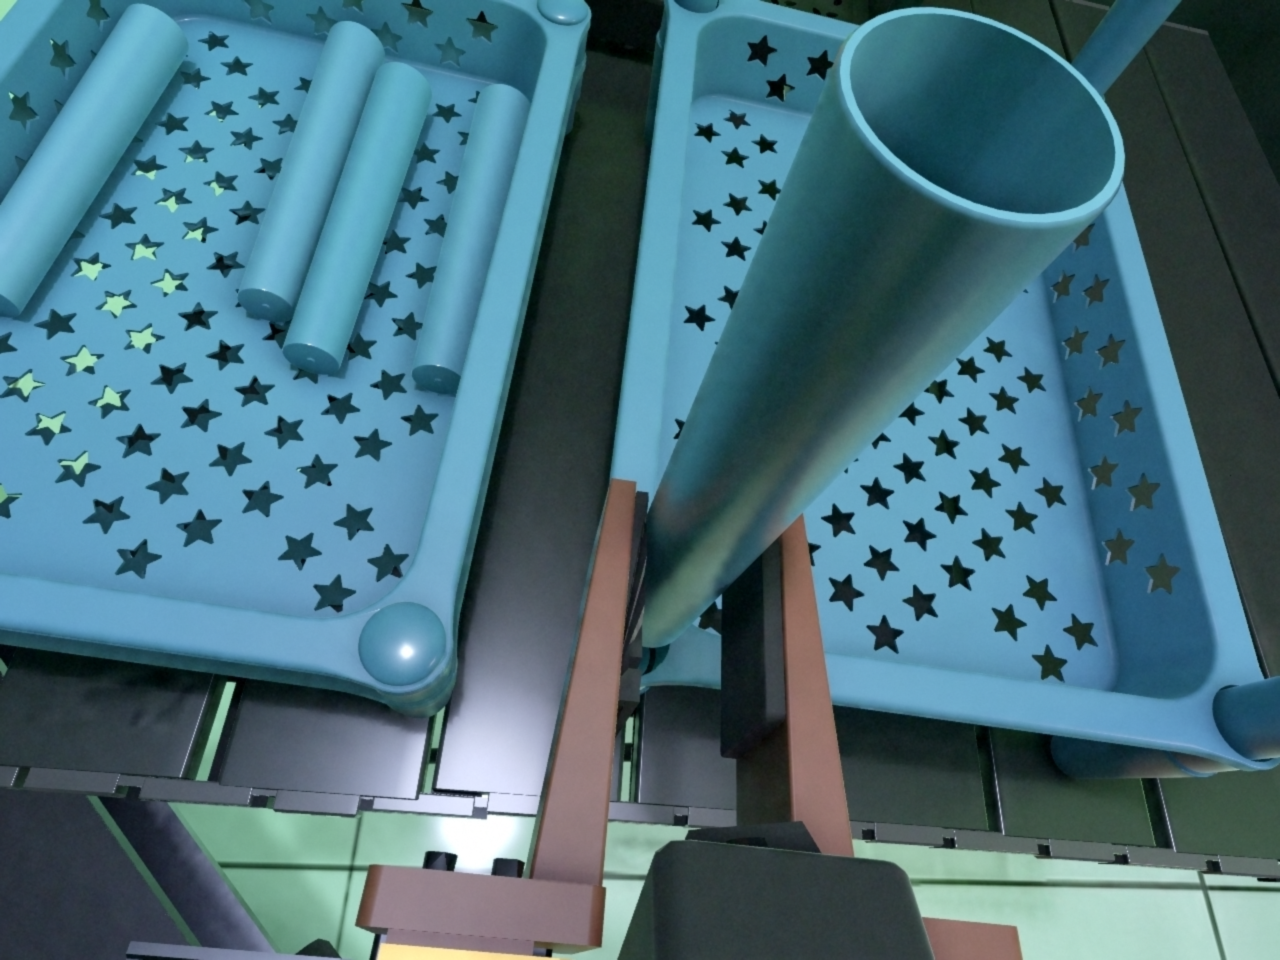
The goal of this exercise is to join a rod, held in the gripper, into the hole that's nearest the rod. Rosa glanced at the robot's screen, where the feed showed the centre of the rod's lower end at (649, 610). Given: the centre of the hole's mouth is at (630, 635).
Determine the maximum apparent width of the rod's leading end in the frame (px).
79
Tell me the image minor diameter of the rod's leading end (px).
74
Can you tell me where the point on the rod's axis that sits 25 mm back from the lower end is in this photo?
(672, 575)
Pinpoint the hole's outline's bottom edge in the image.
(630, 676)
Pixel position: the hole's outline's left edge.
(589, 633)
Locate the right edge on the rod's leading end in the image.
(687, 611)
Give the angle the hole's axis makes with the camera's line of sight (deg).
17
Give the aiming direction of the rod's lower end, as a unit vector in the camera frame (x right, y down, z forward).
[-0.17, 0.42, 0.89]
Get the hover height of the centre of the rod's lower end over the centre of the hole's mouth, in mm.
13.1
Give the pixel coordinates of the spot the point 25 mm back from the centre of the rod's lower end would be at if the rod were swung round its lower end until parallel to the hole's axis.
(673, 573)
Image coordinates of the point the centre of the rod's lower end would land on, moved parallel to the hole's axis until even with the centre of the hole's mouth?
(639, 625)
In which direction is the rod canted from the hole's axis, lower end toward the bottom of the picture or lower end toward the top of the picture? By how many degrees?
1 degree up
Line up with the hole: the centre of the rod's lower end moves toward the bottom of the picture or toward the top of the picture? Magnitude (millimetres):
2.5 mm down
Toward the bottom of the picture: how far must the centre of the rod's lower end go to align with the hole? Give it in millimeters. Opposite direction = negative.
2.5
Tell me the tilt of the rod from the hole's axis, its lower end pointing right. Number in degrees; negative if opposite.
0
